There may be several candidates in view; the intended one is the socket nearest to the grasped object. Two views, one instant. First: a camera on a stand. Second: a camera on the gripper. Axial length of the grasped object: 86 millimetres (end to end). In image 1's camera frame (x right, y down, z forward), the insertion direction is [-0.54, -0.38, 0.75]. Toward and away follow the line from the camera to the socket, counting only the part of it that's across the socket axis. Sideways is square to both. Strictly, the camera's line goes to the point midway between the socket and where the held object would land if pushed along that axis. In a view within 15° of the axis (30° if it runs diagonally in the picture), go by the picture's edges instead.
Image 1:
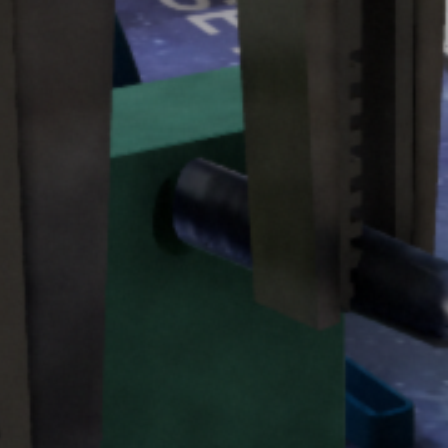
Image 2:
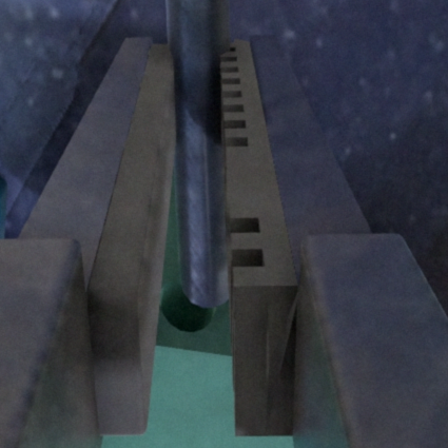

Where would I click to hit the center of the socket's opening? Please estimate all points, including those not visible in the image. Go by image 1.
(181, 213)
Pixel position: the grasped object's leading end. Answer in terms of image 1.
(193, 200)
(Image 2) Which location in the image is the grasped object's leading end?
(208, 284)
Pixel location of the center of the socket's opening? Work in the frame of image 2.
(187, 304)
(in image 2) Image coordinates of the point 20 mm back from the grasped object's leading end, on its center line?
(204, 161)
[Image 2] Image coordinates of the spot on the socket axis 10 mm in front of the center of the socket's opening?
(198, 250)
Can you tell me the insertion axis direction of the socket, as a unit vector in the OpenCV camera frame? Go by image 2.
[-0.17, 0.92, 0.36]
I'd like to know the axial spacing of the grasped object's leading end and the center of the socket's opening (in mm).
7.8
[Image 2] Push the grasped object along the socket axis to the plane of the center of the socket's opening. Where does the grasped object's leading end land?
(199, 327)
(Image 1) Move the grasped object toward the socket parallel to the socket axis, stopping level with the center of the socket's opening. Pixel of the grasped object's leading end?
(167, 182)
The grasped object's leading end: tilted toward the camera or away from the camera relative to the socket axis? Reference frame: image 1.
toward
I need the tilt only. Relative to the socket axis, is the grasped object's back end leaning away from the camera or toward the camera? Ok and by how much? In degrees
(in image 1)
9° away
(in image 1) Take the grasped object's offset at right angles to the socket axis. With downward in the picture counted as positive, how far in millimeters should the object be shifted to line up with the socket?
+2.5 mm
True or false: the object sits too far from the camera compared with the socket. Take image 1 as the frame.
False
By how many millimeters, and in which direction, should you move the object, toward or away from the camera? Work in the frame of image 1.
4.7 mm away from the camera
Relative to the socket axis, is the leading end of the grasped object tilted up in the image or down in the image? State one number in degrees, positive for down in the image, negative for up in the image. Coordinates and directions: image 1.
8
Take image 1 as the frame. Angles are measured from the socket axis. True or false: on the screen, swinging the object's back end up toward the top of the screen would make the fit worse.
True
